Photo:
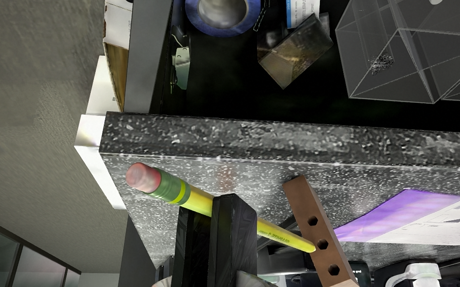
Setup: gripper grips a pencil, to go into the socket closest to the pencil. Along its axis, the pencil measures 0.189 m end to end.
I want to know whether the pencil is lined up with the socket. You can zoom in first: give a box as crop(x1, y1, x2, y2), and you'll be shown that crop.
crop(280, 187, 380, 287)
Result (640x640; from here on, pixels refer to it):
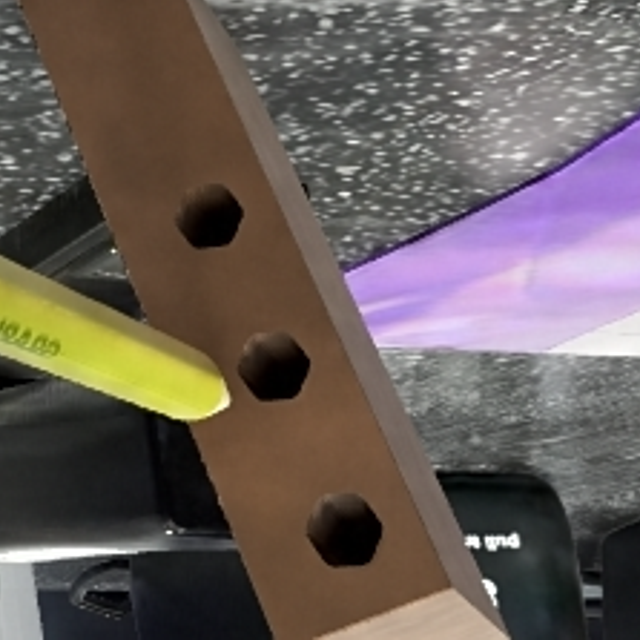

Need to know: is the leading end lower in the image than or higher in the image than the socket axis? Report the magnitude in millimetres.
Lower, 3.5 mm

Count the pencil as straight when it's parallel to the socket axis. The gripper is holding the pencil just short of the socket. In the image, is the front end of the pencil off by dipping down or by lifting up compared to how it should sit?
up

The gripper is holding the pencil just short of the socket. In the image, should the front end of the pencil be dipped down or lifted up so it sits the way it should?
down

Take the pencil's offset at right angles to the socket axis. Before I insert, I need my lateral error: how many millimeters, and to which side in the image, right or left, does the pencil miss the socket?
5.2 mm, left

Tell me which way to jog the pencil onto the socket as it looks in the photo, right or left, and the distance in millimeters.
Right, 5.2 millimeters
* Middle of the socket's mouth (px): (273, 366)
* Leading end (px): (229, 402)
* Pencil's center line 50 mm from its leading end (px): (94, 344)
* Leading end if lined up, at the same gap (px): (272, 365)
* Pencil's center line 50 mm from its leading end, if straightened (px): (111, 298)
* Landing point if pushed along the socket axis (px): (230, 402)
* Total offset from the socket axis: 6.2 mm
